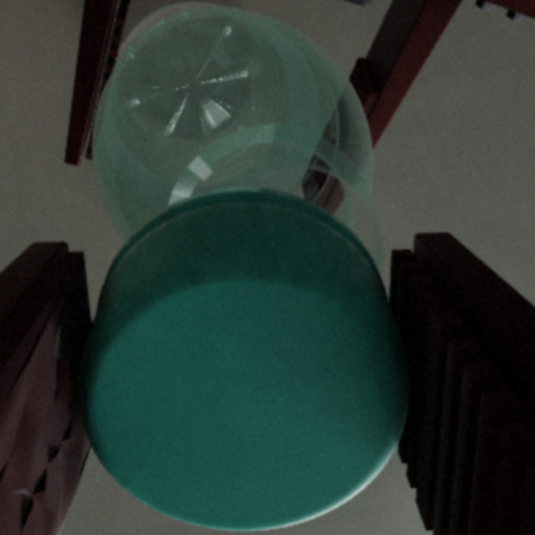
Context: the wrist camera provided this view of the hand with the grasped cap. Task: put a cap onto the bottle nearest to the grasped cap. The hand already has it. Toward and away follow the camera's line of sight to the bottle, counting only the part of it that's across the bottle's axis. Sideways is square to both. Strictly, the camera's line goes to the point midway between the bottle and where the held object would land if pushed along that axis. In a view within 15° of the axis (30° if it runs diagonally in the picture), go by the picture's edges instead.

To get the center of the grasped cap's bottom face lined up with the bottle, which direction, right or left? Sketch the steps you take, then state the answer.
Leading end at (243, 322), bottle at (270, 230)
Gap along the axis ≈ 32.2 mm
Pushed straight on, it lands at (216, 233)
Its miss has a component of 50.8 px left
Scale that way ≈ 6.26 px/mm
Offset = 50.8 / 6.26 = 8.1 mm
Answer: Right
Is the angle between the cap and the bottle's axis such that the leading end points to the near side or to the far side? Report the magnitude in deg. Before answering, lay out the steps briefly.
Leading end at (243, 322)
10 mm back along its center line: (244, 370)
If it were straight, that would be at (255, 364)
The difference has a component of 2.4 px to the far side
At about 8.41 px/mm, that's 2.4 / 8.41 = 0.3 mm
Its tail end leans asin(0.3 / 10) = 2° that way, so its leading end points to the near side
Answer: Near side, 2°
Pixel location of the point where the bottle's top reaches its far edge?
(304, 317)
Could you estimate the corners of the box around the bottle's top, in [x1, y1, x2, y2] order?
[165, 125, 371, 325]
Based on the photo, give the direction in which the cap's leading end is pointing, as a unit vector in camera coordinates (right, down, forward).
[-0.01, -0.43, 0.90]
